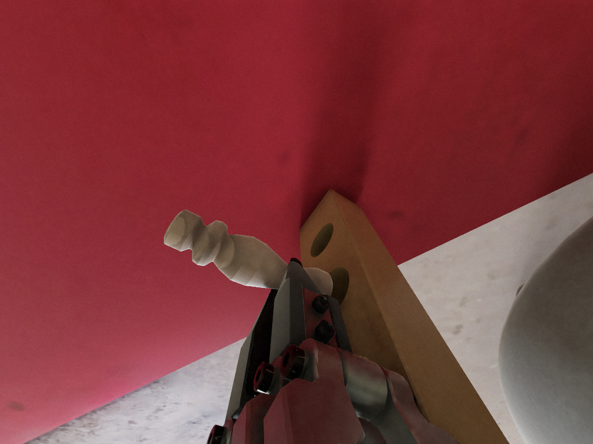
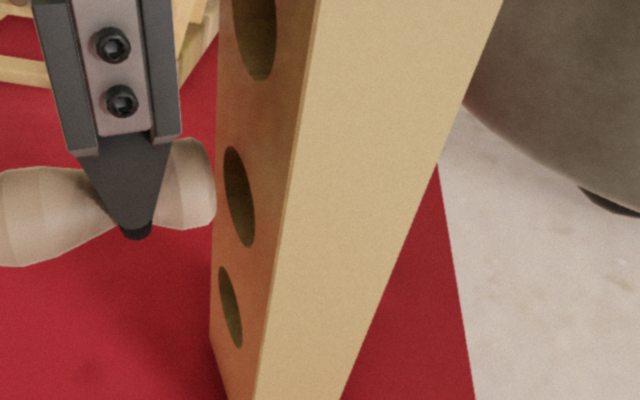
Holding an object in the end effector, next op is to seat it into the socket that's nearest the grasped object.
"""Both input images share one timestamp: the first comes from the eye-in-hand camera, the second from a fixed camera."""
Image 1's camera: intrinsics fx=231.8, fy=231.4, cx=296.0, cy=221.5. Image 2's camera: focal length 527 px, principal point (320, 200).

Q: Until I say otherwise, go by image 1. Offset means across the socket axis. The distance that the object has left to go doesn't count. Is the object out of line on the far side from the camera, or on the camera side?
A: On the camera side, 7 mm.
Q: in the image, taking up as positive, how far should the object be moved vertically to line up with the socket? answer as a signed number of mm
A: +5 mm
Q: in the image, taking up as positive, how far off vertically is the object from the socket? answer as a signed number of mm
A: -5 mm
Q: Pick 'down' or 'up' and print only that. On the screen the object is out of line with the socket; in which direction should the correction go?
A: up
